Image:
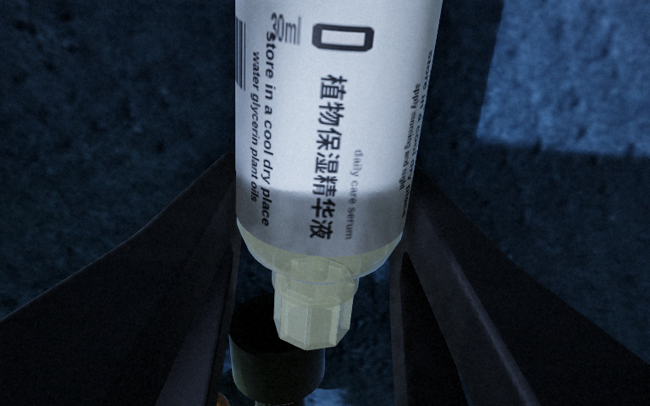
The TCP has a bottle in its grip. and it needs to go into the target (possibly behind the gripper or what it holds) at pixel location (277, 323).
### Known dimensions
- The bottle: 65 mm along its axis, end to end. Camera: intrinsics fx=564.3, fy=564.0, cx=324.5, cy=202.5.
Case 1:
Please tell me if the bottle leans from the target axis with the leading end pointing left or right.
left

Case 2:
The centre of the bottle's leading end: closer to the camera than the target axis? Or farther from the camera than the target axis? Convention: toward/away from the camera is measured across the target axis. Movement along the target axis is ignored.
closer

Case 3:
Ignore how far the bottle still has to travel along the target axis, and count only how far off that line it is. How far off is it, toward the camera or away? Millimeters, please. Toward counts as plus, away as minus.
+2.2 mm

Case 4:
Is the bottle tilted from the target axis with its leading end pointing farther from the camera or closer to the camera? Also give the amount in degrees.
0°

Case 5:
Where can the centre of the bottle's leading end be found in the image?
(311, 323)

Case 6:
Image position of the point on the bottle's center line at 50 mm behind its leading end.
(333, 49)

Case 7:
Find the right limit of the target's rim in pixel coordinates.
(318, 321)

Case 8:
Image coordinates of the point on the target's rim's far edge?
(277, 296)

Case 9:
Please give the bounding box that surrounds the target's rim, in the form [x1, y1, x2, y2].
[235, 297, 318, 352]

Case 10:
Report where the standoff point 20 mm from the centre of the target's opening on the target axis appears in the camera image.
(273, 232)

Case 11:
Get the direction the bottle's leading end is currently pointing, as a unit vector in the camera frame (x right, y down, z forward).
[-0.07, 0.87, 0.48]

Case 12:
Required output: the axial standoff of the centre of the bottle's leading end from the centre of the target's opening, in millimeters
1.5 mm

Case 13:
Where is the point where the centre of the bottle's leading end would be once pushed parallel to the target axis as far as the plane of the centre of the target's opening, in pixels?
(311, 329)
